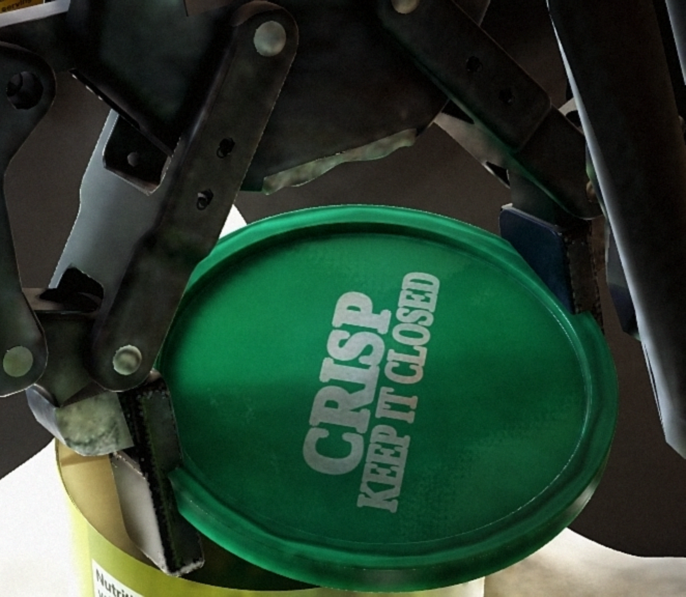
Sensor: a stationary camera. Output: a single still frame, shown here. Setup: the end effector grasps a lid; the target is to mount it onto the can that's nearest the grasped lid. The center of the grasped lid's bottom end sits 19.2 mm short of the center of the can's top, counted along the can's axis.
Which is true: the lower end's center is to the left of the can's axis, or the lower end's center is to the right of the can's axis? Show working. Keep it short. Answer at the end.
Lower end at (371, 399), can at (273, 434)
Gap along the axis ≈ 19.2 mm
Pushed straight on, it lands at (369, 477)
Its miss has a component of 96.4 px to the right
Scale that way ≈ 5.33 px/mm
Offset = 96.4 / 5.33 = 18.1 mm
Answer: right
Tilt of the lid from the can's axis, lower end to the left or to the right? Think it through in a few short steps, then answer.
Lower end at (371, 399)
10 mm back along its center line: (375, 362)
If it were straight, that would be at (371, 357)
The difference has a component of 3.0 px to the right
At about 5.64 px/mm, that's 3.0 / 5.64 = 0.5 mm
Its back end leans asin(0.5 / 10) = 3° that way, so its lower end points to the left
Answer: left
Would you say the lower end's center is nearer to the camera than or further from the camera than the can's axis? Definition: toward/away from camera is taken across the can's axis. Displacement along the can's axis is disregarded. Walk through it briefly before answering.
Lower end at (371, 399), can at (273, 434)
Gap along the axis ≈ 19.2 mm
Pushed straight on, it lands at (369, 477)
Its miss has a component of 43.2 px nearer to the camera
Scale that way ≈ 3.64 px/mm
Offset = 43.2 / 3.64 = 11.9 mm
Answer: nearer
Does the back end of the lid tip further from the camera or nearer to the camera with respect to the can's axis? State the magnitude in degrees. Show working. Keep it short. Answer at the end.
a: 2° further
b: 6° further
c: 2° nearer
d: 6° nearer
If it were straight, the lid would be seen about 48° from end-on
It's seen about 42° from end-on
Its back end leans 48 - 42 = 6° nearer to the camera, so its lower end points further from the camera
Answer: d
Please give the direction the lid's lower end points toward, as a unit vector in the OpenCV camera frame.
[-0.04, 0.70, 0.71]
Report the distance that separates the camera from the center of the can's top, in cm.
44.4 cm
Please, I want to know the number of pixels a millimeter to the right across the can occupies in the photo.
5.3
